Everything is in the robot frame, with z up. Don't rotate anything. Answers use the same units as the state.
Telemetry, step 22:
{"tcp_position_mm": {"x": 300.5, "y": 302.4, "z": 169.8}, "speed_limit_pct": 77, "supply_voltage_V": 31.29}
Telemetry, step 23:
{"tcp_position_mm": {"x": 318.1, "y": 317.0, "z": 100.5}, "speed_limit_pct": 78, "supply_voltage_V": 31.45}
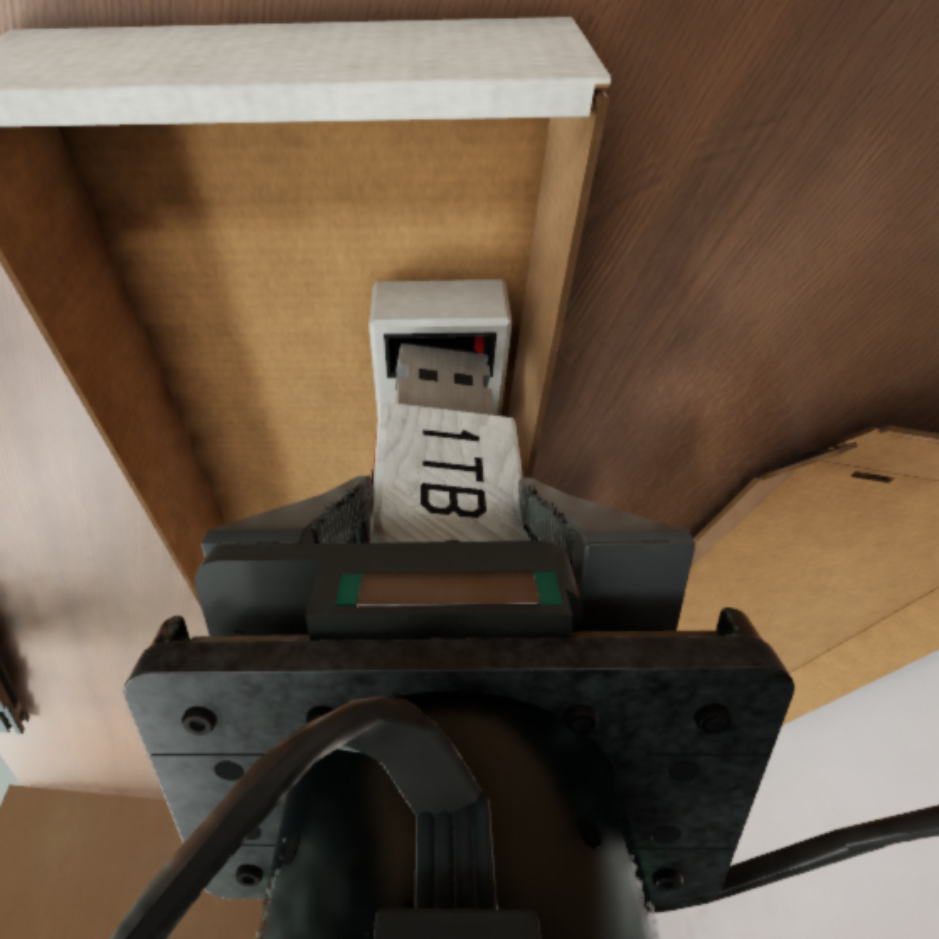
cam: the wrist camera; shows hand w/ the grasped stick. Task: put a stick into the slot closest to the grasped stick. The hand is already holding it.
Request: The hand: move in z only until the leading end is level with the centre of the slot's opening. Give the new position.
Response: {"x": 318.1, "y": 317.0, "z": 98.3}

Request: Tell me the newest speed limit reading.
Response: 78%

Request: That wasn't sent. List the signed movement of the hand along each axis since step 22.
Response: {"x": 17.6, "y": 14.6, "z": -69.3}

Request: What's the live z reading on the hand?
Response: 100.5 mm

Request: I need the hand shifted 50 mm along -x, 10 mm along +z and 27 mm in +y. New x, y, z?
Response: {"x": 268.1, "y": 344.0, "z": 110.5}
